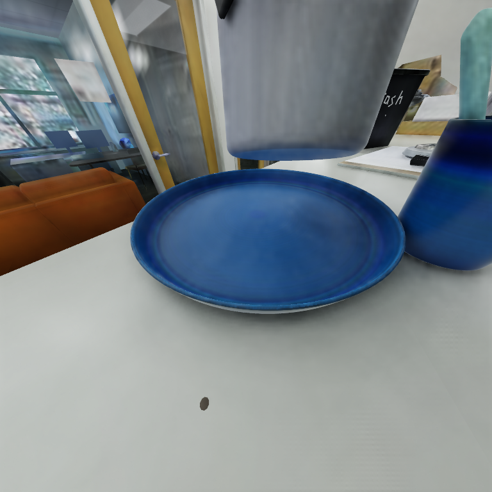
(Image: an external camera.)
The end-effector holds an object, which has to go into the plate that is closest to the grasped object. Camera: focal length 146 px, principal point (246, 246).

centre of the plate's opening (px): (258, 199)
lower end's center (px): (288, 156)
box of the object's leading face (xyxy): [230, 147, 359, 161]
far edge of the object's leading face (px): (284, 161)
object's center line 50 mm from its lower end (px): (297, 81)
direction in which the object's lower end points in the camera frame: [-0.01, 0.89, 0.45]
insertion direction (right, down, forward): [0.04, 0.75, 0.66]
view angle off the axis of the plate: 67°
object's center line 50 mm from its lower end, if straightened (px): (299, 75)
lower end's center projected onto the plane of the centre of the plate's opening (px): (283, 196)
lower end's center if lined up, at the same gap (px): (258, 159)

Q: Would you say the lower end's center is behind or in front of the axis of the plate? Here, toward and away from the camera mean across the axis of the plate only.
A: behind

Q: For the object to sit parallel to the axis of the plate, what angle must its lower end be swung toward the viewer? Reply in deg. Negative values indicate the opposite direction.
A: -15
